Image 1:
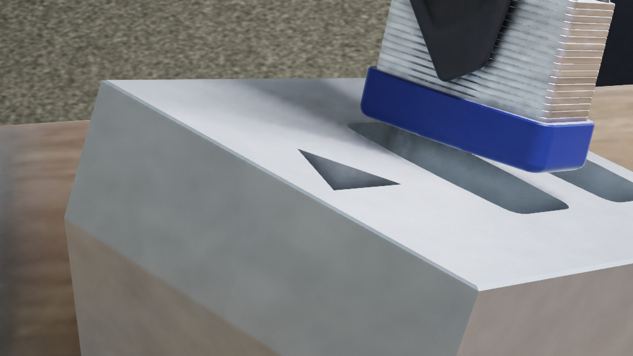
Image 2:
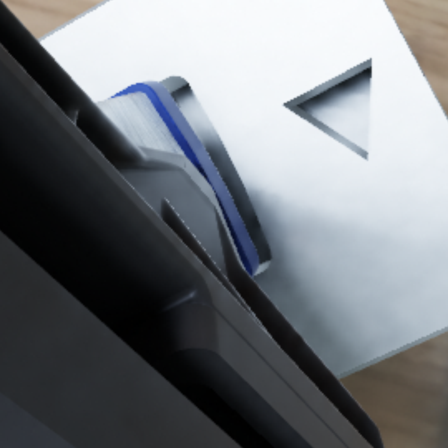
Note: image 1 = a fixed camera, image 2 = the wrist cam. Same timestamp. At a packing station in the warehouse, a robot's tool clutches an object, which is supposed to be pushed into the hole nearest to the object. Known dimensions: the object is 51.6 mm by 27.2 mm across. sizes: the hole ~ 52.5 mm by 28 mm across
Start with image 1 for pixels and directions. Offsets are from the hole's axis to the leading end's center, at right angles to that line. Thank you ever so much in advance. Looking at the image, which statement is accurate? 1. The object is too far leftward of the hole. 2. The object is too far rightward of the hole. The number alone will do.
2
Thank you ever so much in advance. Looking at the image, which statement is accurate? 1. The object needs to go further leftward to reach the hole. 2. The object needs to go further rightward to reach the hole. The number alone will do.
1
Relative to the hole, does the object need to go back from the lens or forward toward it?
Forward toward the lens, 1.4 mm.
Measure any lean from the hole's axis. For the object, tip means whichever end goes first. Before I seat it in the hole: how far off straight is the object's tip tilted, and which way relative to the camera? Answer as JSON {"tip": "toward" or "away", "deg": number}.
{"tip": "toward", "deg": 4}
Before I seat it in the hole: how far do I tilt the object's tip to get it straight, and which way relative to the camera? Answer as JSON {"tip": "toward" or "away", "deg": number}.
{"tip": "away", "deg": 4}
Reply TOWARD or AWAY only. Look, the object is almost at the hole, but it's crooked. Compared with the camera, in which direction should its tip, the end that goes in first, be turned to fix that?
AWAY
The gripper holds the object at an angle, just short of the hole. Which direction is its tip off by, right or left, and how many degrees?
Right, 6 degrees
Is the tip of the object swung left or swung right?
It's swung right.
